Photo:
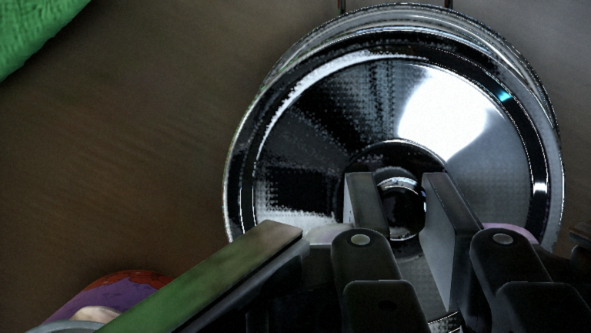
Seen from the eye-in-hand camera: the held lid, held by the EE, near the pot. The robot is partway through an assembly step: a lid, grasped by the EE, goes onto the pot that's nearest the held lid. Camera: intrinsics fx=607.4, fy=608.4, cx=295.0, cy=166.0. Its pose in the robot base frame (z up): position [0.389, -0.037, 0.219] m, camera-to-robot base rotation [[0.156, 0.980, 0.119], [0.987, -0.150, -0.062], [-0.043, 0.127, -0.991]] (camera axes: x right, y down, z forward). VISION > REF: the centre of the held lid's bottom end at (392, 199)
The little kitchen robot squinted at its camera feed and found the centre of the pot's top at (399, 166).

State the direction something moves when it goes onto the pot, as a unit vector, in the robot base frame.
[0.00, 0.00, -1.00]
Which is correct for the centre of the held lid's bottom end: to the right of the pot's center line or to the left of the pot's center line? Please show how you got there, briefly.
Leading end at (392, 199), pot at (399, 166)
Gap along the axis ≈ 13.5 mm
Pushed straight on, it lands at (387, 191)
Its miss has a component of 11.7 px to the left
Scale that way ≈ 3.22 px/mm
Offset = 11.7 / 3.22 = 3.6 mm
=> left
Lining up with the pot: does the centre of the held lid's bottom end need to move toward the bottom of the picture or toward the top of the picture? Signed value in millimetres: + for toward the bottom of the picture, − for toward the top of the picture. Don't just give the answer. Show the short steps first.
Leading end at (392, 199), pot at (399, 166)
Gap along the axis ≈ 13.5 mm
Pushed straight on, it lands at (387, 191)
Its miss has a component of 25.0 px toward the bottom of the picture
Scale that way ≈ 3.17 px/mm
Offset = 25.0 / 3.17 = 7.9 mm
=> -7.9
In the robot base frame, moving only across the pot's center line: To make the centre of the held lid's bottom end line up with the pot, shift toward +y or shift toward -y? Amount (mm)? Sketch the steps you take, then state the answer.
Move to the right ≈ 3.7 mm, along [0.16, 0.99, 0.00]
Move toward the bottom of the picture ≈ -7.9 mm, along [0.99, -0.16, 0.00]
y: 3.7 × 0.99 + -7.9 × -0.16 = 4.9 mm
=> 4.9 mm +y
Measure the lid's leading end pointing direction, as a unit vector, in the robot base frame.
[-0.08, -0.03, -1.00]
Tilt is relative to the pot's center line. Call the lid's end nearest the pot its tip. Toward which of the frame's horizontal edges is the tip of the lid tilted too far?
Toward the top edge
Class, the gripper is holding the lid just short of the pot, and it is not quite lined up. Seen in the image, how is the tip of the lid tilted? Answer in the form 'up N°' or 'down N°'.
up 4°
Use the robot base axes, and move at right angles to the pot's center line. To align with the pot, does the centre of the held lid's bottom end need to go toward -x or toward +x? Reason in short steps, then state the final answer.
Move to the right ≈ 3.7 mm, along [0.16, 0.99, 0.00]
Move toward the bottom of the picture ≈ -7.9 mm, along [0.99, -0.16, 0.00]
x: 3.7 × 0.16 + -7.9 × 0.99 = -7.2 mm
=> -x
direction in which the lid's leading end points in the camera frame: [0.00, -0.20, 0.98]
